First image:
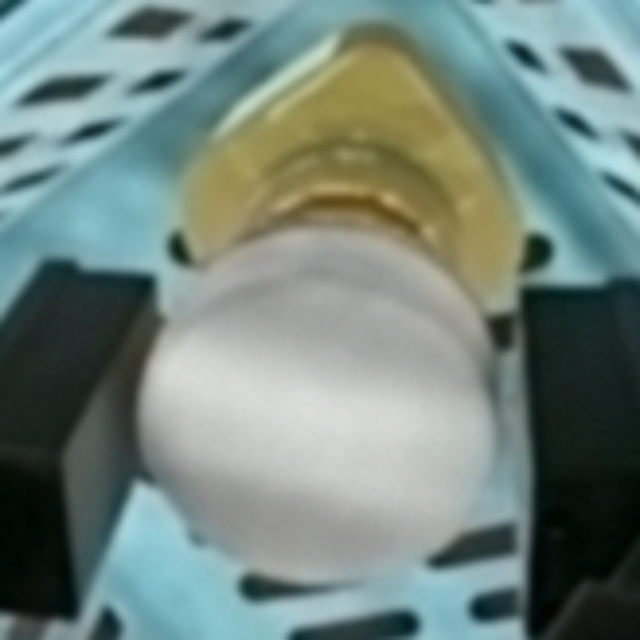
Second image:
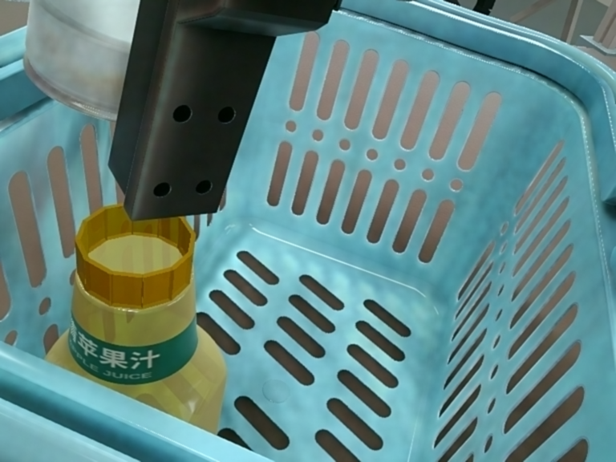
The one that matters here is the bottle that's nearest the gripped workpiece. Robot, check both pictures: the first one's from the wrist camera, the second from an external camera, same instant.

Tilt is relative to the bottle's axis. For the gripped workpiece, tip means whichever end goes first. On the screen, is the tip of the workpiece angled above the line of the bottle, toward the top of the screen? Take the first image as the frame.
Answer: Yes

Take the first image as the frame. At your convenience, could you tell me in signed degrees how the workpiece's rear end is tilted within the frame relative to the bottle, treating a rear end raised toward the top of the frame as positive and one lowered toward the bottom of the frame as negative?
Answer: -9°

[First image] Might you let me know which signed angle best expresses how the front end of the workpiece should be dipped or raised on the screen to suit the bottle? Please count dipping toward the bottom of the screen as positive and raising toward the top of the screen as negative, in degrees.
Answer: +9°

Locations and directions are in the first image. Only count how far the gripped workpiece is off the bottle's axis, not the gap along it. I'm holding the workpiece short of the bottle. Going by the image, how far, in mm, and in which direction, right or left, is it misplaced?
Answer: 0.9 mm, right

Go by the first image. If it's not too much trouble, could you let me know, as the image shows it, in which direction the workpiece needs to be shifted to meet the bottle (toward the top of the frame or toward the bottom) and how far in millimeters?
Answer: Toward the bottom of the frame, 5.5 mm

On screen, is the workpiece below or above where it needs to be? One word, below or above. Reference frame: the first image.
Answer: above

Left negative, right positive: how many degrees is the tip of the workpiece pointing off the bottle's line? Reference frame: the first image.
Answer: 3°

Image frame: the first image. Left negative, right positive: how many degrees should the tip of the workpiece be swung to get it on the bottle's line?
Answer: -3°

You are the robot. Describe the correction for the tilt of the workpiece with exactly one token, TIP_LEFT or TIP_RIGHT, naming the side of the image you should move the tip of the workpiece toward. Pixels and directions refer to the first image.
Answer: TIP_LEFT
